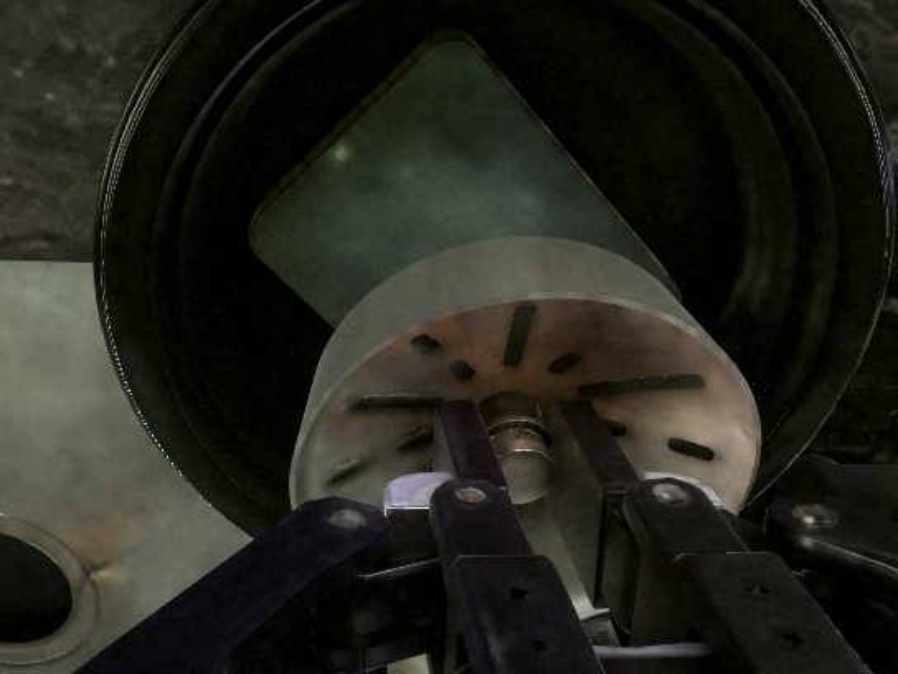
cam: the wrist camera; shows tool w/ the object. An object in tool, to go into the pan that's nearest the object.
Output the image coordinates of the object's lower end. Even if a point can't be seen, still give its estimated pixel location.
(503, 407)
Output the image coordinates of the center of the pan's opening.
(486, 322)
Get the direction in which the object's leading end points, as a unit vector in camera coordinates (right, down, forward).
[-0.03, -0.63, 0.78]
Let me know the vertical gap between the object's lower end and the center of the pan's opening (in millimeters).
26 mm
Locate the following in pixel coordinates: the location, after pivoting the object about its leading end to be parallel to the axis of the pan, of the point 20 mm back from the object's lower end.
(515, 464)
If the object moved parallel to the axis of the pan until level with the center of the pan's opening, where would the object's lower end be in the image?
(492, 348)
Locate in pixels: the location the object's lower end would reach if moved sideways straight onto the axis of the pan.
(497, 380)
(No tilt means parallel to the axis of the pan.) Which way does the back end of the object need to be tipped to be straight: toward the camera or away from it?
The back end needs to be tipped toward the camera.
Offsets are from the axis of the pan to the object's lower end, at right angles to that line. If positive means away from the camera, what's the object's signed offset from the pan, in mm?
+7 mm
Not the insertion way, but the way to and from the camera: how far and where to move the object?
7 mm closer to the camera
